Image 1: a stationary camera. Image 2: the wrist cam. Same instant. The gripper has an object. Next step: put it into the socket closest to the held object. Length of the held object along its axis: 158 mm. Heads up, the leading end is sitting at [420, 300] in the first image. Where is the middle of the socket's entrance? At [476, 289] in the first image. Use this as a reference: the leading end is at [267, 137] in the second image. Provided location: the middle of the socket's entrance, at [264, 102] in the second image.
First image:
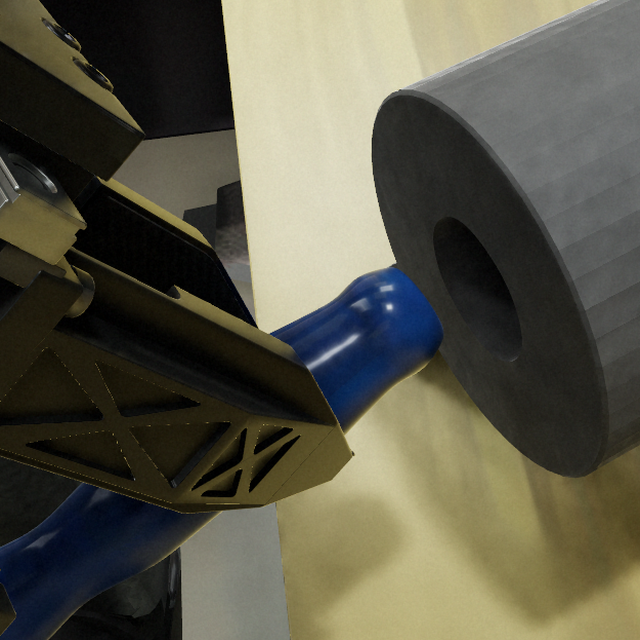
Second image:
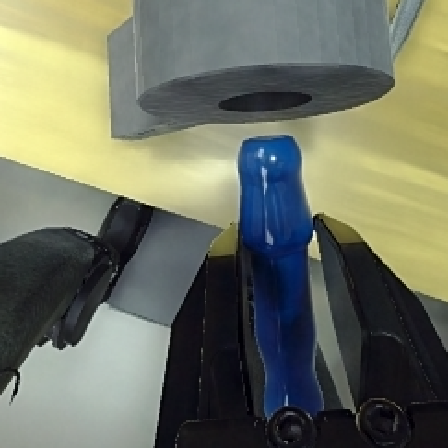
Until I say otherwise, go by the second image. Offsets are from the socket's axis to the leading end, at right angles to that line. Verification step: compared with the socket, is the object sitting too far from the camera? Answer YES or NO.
NO
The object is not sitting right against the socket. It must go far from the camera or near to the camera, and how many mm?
Far from the camera, by 4 mm.
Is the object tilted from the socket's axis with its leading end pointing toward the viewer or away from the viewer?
Toward
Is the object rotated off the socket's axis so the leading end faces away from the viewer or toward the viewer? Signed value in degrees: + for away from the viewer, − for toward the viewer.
-12
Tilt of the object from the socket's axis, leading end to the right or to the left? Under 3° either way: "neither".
neither
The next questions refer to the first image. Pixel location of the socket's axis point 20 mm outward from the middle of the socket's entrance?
[376, 340]
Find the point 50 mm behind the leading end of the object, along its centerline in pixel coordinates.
[175, 480]
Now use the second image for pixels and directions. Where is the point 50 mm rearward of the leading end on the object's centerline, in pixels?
[283, 303]
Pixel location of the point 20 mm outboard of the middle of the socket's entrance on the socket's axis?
[269, 170]
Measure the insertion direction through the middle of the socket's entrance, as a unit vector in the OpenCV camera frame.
[-0.07, -0.99, 0.08]
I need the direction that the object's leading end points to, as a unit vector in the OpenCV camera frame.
[-0.10, -0.99, -0.14]
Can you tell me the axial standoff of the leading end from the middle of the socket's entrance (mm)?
11 mm
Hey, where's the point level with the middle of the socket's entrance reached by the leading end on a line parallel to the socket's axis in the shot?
[264, 100]
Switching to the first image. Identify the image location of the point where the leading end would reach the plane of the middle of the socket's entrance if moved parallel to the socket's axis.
[474, 273]
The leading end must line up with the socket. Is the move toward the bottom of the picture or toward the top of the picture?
Down
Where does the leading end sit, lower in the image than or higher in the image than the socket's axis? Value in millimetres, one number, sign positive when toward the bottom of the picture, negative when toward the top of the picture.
-3
